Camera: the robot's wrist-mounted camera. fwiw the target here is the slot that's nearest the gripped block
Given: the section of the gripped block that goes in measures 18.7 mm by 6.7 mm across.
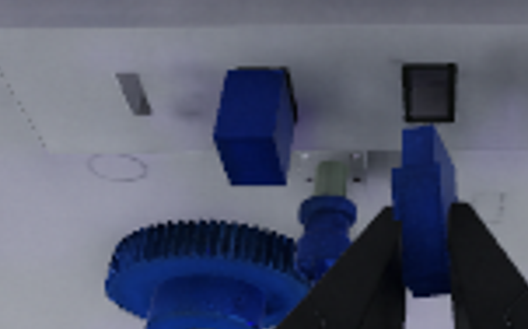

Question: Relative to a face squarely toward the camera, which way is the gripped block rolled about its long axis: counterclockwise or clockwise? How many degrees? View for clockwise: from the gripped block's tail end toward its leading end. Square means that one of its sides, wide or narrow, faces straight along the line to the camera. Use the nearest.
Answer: 15 degrees counterclockwise

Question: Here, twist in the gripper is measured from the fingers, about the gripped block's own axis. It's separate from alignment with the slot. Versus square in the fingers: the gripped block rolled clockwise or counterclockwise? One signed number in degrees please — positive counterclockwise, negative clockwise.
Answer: +11

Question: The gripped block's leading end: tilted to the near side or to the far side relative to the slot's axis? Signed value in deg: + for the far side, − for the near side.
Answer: +1

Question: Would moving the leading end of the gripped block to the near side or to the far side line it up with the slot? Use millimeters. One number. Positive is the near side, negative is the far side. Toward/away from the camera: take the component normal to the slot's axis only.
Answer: -2.9

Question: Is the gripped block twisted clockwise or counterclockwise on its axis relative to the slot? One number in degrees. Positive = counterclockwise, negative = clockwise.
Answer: +15

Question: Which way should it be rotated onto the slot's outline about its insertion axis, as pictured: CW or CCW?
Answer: CW

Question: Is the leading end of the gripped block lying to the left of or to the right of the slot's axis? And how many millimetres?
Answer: 0.1 mm right
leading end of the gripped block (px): (430, 150)
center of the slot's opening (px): (429, 95)
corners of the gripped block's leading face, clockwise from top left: (402, 129), (434, 124), (456, 169), (426, 174)
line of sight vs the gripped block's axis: 61 degrees
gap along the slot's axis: 14.3 mm
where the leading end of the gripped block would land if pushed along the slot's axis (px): (430, 88)
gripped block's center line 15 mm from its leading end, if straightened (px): (430, 223)
